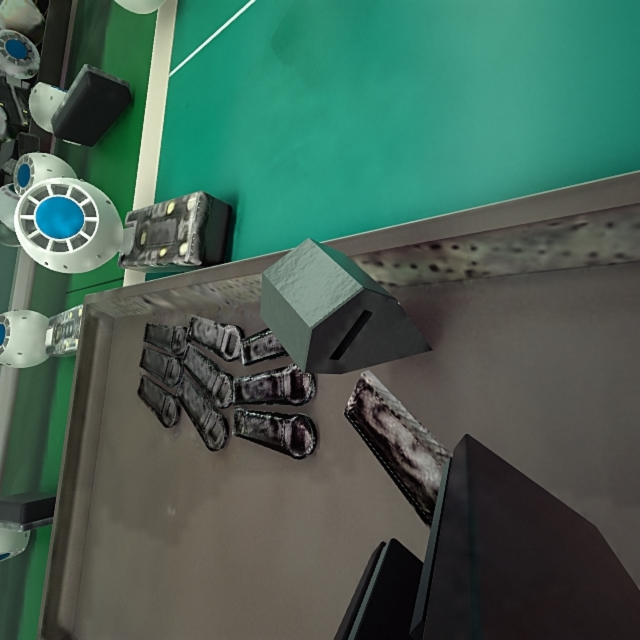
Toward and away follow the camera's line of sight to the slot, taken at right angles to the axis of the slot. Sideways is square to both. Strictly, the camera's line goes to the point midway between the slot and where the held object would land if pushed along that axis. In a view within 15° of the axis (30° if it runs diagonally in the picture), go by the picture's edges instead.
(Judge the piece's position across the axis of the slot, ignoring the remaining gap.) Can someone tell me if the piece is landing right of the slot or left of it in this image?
It's landing left of it.
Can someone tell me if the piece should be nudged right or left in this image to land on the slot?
It should be nudged right.
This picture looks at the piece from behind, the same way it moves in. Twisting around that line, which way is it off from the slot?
Counterclockwise.
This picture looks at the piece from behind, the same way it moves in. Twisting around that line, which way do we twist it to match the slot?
Clockwise.
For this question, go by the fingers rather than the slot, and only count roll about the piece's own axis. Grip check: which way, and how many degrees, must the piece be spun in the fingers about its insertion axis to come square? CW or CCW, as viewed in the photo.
CW 24°
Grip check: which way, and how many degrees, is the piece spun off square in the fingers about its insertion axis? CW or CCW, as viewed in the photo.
CCW 24°
